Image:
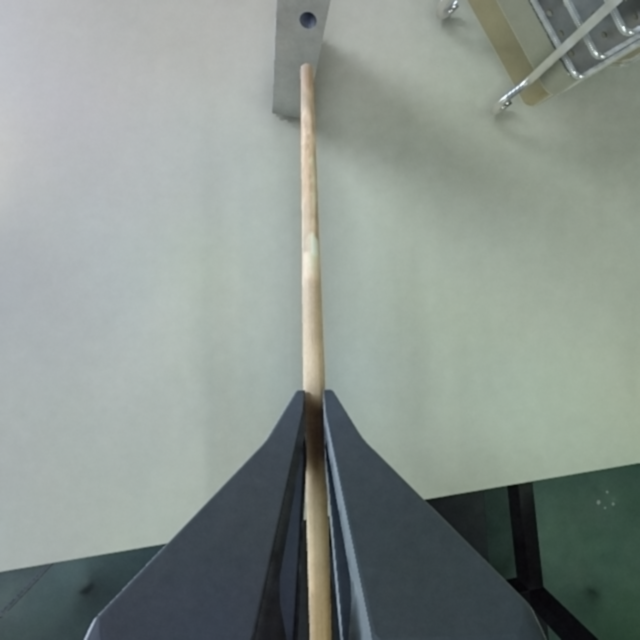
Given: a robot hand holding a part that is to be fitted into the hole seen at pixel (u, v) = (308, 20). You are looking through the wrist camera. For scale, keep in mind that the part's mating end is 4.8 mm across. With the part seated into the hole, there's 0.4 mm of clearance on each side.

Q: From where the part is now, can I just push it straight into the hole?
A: No. Tilt the part's rear end 4° to the left, pivoting on its leading end. Shift the part 8.9 mm nearer to the camera. Then slide it straight in.
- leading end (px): (306, 67)
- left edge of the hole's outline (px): (299, 19)
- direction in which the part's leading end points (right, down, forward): [-0.03, -1.00, 0.00]
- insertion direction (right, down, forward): [0.04, -1.00, 0.02]
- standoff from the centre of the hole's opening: 8.2 mm
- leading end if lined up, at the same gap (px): (307, 45)
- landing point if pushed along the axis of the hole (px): (307, 45)
